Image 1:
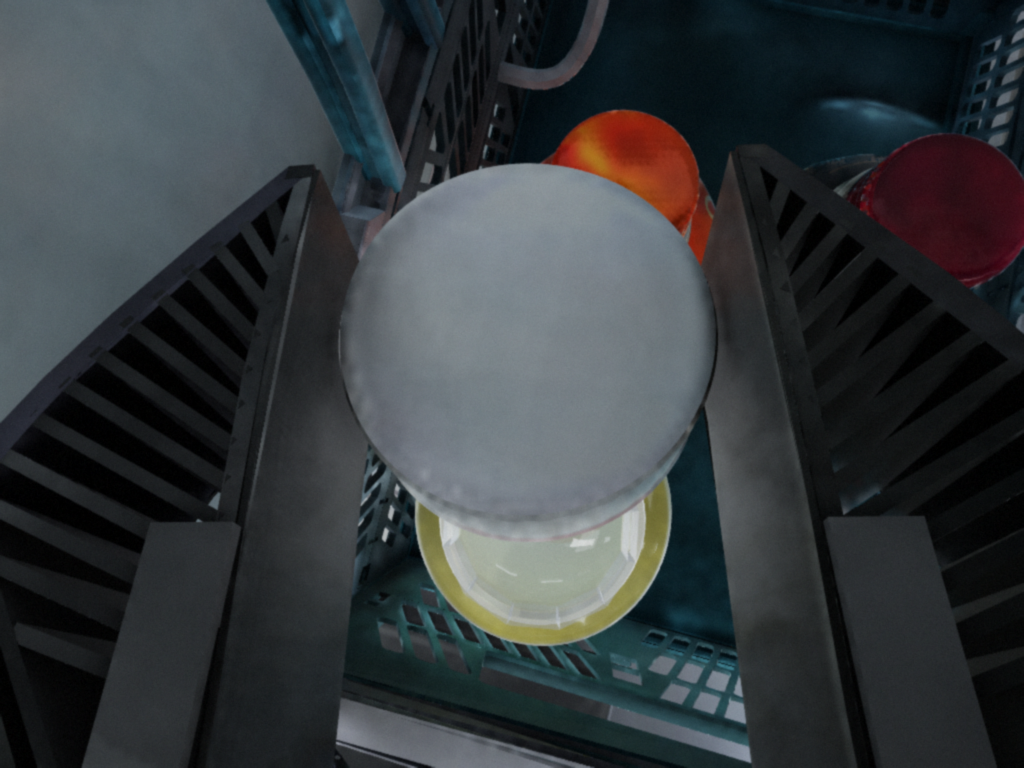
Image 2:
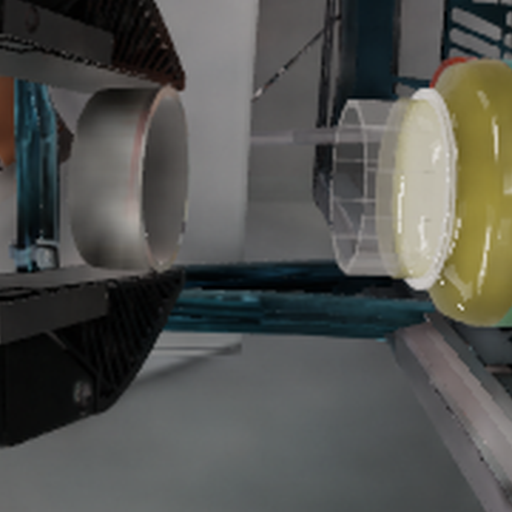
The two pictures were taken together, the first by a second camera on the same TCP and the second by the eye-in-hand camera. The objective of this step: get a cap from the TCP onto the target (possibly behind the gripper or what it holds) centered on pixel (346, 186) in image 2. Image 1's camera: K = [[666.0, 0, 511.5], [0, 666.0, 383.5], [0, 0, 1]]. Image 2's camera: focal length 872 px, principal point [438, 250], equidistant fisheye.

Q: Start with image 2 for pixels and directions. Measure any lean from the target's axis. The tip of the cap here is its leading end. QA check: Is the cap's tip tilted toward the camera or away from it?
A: The tip is tilted 16° toward the camera.

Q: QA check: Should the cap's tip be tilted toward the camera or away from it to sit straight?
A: The tip should be tilted 16° away from the camera.

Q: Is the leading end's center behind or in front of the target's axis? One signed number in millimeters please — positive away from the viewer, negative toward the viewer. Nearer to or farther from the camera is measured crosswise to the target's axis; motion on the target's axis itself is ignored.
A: 22.9

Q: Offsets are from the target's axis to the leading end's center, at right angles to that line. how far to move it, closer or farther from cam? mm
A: closer, 22.9 mm
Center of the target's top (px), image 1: [538, 529]
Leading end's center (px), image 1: [531, 377]
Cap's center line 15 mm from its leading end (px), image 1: [526, 324]
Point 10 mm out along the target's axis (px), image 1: [536, 537]
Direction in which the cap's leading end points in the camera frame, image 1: [0.06, 0.35, 0.94]
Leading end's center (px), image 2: [167, 179]
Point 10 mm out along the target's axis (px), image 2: [294, 185]
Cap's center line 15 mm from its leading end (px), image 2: [101, 178]
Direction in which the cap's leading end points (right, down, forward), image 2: [1.00, 0.04, 0.04]
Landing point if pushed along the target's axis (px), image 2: [325, 183]
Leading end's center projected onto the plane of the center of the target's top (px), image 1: [539, 395]
